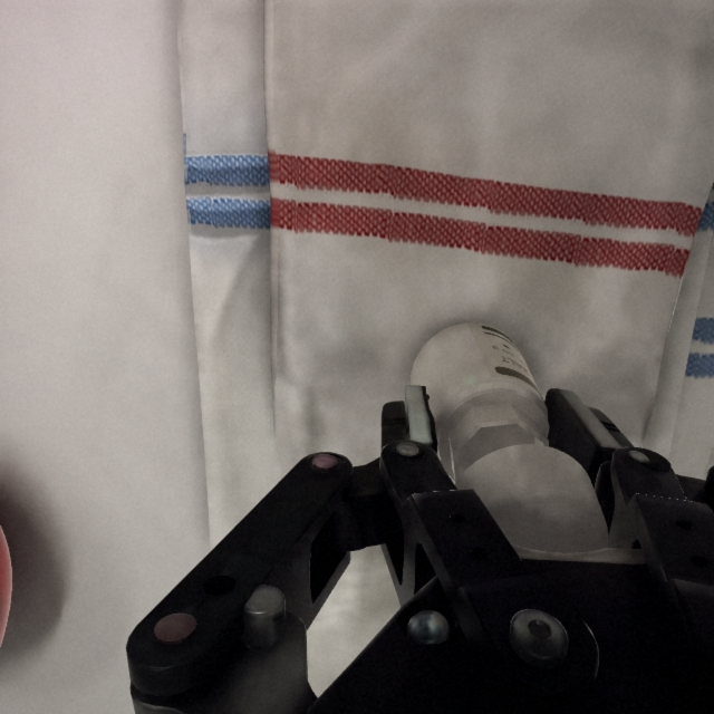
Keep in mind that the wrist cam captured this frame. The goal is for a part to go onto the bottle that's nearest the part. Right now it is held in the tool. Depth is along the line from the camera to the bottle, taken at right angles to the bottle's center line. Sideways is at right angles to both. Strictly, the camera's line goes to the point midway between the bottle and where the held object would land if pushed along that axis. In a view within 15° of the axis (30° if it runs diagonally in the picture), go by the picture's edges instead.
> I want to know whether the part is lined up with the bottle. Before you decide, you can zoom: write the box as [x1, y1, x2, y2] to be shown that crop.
[350, 310, 680, 640]
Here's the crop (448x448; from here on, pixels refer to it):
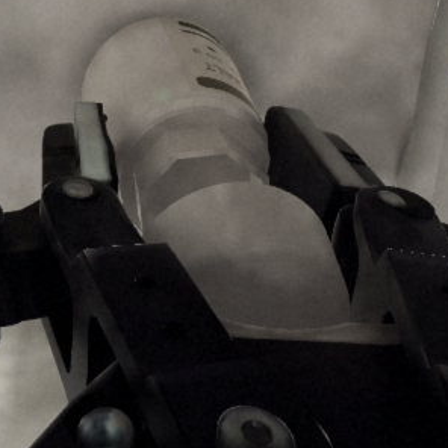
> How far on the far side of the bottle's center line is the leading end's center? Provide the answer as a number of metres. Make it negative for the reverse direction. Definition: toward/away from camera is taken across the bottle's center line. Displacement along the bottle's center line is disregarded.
-0.0057
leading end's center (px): (229, 271)
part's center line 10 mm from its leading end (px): (245, 311)
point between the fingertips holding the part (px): (177, 144)
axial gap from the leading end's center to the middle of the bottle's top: 0.0294 m
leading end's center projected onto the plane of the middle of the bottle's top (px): (196, 184)
